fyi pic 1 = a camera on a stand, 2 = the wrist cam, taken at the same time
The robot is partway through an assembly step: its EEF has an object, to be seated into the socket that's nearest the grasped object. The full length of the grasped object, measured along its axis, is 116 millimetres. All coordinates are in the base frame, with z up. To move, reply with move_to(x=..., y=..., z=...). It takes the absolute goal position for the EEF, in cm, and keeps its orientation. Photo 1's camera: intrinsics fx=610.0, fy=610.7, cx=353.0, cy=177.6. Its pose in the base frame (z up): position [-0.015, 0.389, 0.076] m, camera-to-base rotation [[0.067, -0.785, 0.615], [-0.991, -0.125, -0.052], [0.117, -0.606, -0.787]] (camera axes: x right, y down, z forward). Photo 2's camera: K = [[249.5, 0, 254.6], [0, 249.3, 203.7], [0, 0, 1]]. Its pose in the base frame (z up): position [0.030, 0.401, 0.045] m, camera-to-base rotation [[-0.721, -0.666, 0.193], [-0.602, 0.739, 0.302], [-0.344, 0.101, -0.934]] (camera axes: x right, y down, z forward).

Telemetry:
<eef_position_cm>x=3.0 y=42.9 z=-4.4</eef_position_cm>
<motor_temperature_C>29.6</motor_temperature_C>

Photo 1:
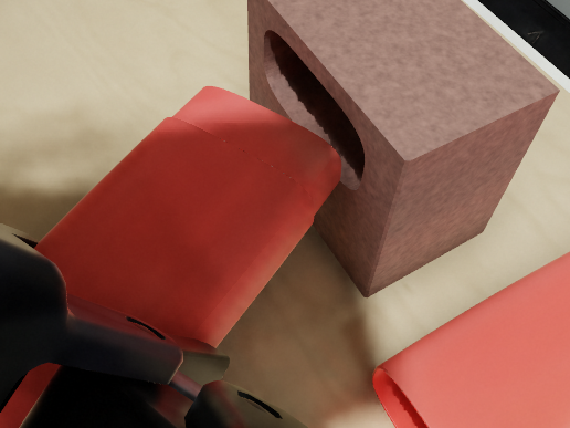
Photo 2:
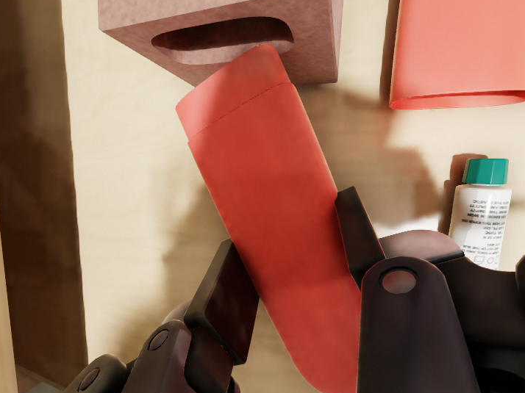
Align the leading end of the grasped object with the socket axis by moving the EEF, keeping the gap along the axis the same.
move_to(x=2.8, y=42.8, z=-3.8)
